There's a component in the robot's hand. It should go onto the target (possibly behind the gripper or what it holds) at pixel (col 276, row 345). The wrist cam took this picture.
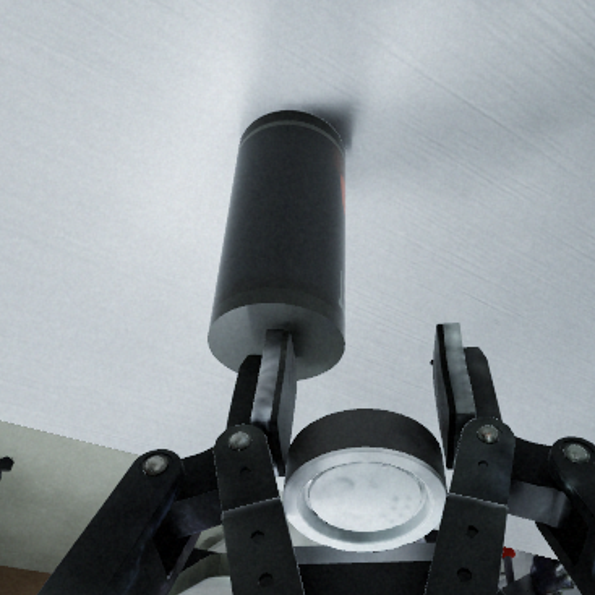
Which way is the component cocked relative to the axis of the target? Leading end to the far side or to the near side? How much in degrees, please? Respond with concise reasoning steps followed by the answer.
Leading end at [364, 463]
10 mm back along its center line: [365, 495]
If it were straight, that would be at [365, 500]
The difference has a component of 4.0 px to the near side
At about 1.61 px/mm, that's 4.0 / 1.61 = 2.5 mm
Its back end leans asin(2.5 / 10) = 14° that way, so its leading end points to the far side
Answer: Far side, 14°
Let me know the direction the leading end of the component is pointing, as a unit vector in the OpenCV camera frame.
[0.00, -0.60, 0.80]
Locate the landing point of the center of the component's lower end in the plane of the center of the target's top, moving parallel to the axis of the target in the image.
[362, 345]
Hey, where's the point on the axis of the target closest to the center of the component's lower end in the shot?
[267, 464]
